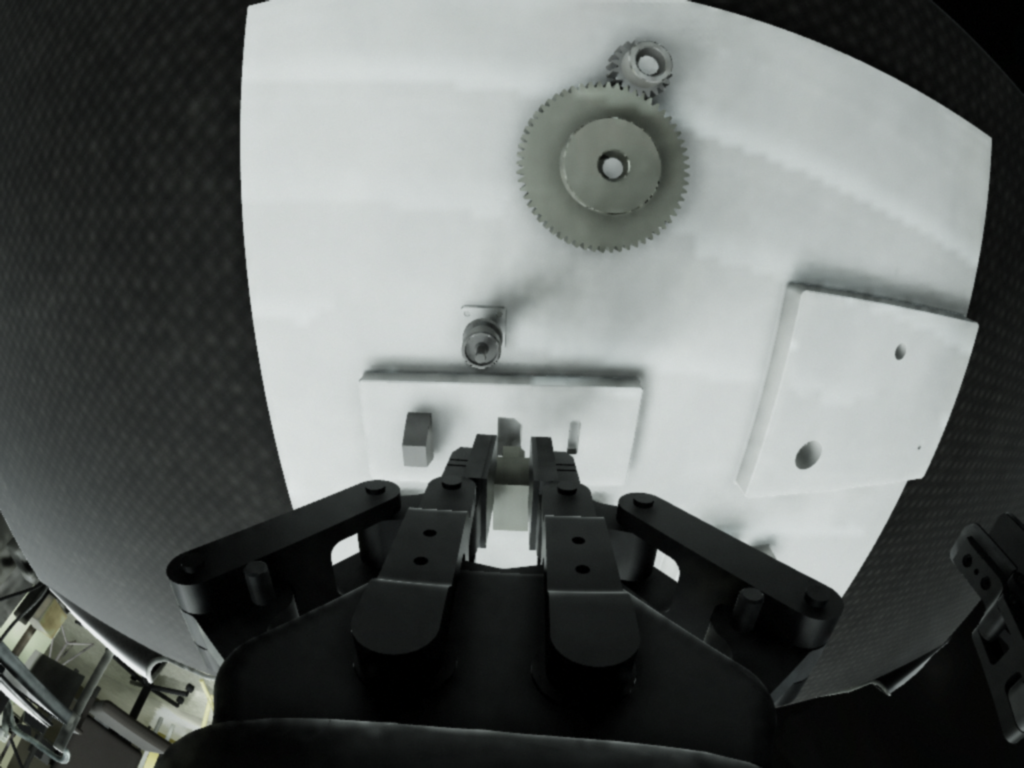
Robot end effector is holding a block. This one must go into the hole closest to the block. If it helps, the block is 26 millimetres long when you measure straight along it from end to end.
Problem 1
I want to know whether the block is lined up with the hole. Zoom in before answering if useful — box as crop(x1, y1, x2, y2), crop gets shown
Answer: crop(420, 390, 570, 540)
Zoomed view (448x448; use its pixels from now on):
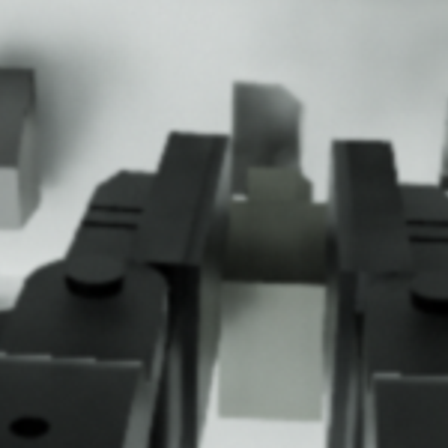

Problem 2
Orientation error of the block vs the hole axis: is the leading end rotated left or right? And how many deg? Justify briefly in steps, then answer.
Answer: Leading end at (279, 221)
20 mm back along its center line: (273, 321)
If it were straight, that would be at (283, 317)
The difference has a component of 9.8 px left
At about 8.56 px/mm, that's 9.8 / 8.56 = 1.1 mm
Its tail end leans asin(1.1 / 20) = 3° that way, so its leading end points right
Answer: 3° right
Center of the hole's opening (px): (268, 141)
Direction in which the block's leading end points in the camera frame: [0.04, -0.44, 0.90]
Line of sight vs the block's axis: 36°
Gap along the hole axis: 18.2 mm
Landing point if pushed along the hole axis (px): (277, 148)
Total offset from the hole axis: 1.7 mm
